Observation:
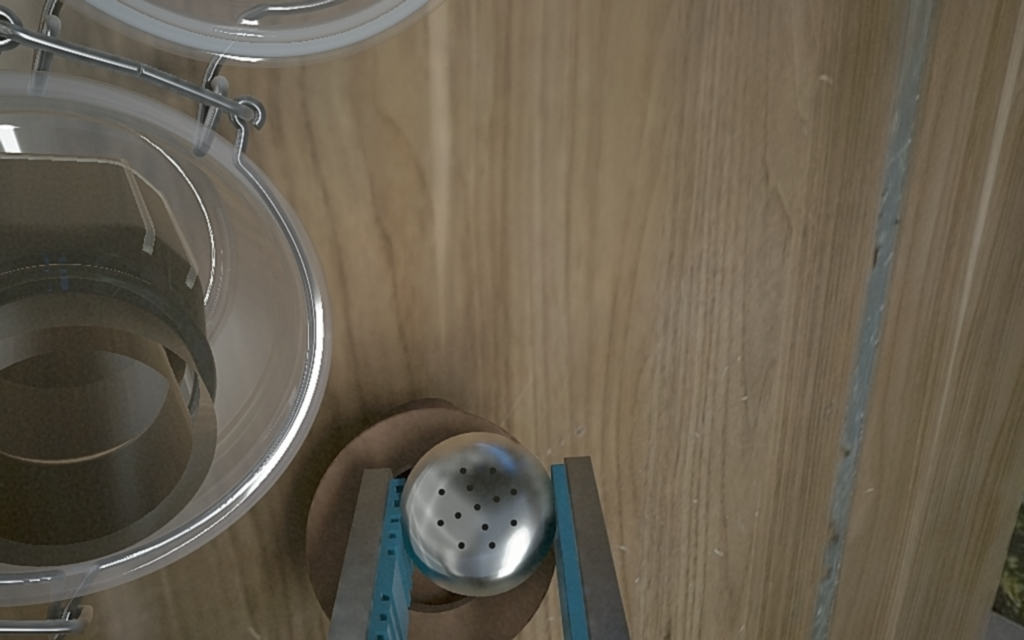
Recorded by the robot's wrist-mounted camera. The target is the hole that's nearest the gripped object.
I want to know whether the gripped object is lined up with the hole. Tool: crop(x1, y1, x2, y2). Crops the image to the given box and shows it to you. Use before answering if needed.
crop(270, 190, 720, 640)
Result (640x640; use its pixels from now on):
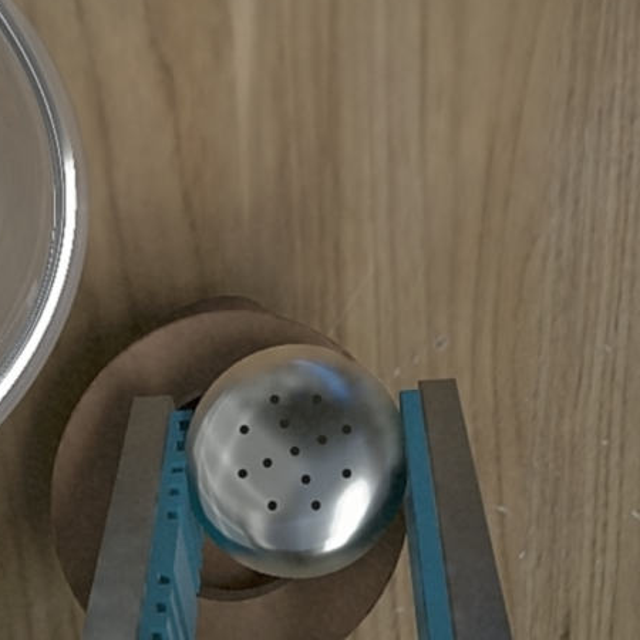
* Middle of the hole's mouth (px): [231, 489]
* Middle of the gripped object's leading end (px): [300, 467]
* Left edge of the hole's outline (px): [126, 489]
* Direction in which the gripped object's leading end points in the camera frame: [0.00, 0.38, 0.93]
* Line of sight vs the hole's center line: 4 degrees
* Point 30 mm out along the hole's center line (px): [217, 499]

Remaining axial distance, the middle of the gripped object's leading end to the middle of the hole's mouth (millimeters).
Can't tell exactly from nearly end-on: probably 2 to 21 mm. A look from the side would help.
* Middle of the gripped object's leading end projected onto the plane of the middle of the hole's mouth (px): [300, 466]

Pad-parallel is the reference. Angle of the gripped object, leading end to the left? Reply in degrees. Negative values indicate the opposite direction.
1

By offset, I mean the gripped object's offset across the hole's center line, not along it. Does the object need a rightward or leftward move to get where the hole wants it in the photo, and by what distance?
Leftward, 11.5 mm

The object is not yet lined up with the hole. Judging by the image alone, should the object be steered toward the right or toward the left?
Toward the left

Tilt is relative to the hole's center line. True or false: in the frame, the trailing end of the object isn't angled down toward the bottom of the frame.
True

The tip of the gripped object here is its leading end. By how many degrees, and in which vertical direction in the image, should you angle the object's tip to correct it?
8° up

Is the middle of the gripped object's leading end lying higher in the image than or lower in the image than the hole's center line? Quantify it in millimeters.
Higher, 3.8 mm

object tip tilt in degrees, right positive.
2

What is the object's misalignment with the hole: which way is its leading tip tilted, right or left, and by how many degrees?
Right, 2 degrees
